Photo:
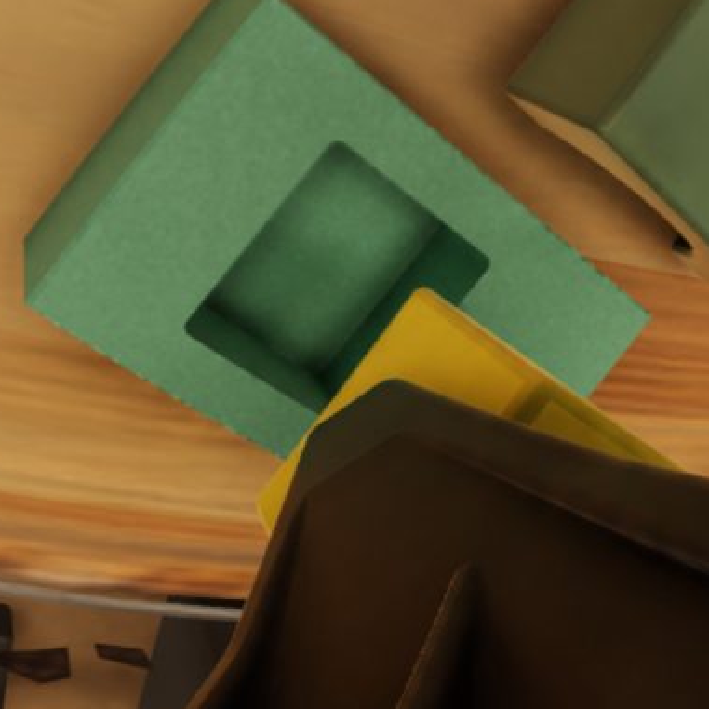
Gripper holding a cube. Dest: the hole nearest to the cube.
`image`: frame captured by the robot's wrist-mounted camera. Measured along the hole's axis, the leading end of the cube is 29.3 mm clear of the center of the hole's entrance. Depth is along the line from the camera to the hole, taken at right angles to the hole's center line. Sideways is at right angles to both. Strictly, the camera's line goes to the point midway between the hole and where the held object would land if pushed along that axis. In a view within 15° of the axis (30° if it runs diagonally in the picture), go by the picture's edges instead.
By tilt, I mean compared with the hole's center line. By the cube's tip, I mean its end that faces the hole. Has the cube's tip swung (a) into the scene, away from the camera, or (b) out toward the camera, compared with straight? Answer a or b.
a
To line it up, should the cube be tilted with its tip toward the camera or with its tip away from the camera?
Tilt it 7° with its tip toward the camera.
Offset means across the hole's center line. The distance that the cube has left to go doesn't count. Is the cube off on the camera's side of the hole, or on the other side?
the other side
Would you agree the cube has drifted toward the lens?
No
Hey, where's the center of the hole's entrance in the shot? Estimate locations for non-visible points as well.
(343,296)
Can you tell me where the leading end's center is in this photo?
(430,453)
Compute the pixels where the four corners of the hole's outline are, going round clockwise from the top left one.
(335,135), (493,261), (351,434), (179,329)
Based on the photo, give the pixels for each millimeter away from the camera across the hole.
6.5
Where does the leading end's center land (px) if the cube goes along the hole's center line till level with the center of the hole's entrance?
(346,340)
